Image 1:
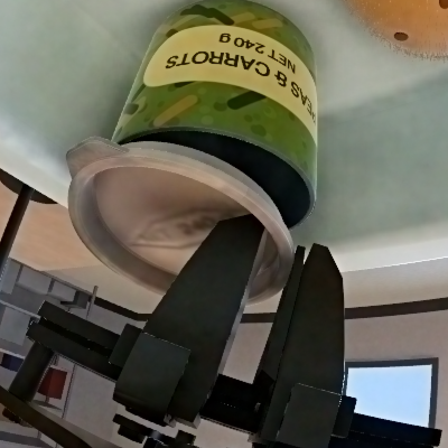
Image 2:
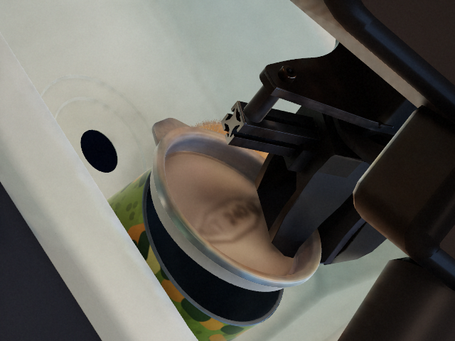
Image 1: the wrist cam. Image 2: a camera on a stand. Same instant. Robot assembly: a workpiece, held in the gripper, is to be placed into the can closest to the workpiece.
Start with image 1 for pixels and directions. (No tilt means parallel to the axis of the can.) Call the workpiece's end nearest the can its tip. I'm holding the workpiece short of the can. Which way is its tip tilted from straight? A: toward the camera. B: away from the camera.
B
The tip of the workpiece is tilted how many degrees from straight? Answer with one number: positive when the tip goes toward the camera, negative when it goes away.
-11°
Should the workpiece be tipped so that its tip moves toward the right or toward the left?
Its tip should move toward the left.
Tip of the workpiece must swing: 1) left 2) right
1
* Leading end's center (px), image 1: (183, 222)
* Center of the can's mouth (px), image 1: (206, 196)
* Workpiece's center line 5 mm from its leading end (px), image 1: (178, 235)
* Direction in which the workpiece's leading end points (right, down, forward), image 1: [0.26, -0.71, 0.65]
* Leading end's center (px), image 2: (224, 220)
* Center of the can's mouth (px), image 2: (216, 238)
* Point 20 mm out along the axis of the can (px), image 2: (257, 211)
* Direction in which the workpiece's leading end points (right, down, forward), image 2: [-0.56, 0.65, 0.52]
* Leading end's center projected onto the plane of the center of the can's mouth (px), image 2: (204, 232)
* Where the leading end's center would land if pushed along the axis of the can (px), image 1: (190, 193)
